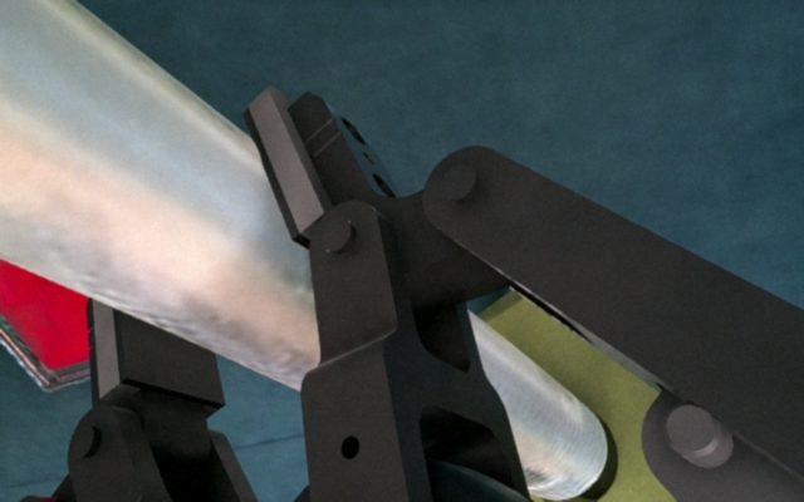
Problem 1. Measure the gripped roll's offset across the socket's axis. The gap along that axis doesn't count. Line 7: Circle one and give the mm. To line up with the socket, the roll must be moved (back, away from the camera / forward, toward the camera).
Back, away from the camera, 0.8 mm
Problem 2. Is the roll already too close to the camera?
Yes
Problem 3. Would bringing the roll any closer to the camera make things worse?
Yes
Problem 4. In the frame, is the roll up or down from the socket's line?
It's up from the line in the frame.
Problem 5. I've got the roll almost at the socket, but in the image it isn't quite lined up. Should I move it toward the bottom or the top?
bottom
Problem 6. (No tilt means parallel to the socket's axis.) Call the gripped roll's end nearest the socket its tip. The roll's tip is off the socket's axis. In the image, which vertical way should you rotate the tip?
Up
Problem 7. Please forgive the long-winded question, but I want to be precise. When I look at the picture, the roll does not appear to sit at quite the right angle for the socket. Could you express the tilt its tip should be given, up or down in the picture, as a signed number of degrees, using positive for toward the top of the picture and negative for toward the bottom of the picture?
+16°
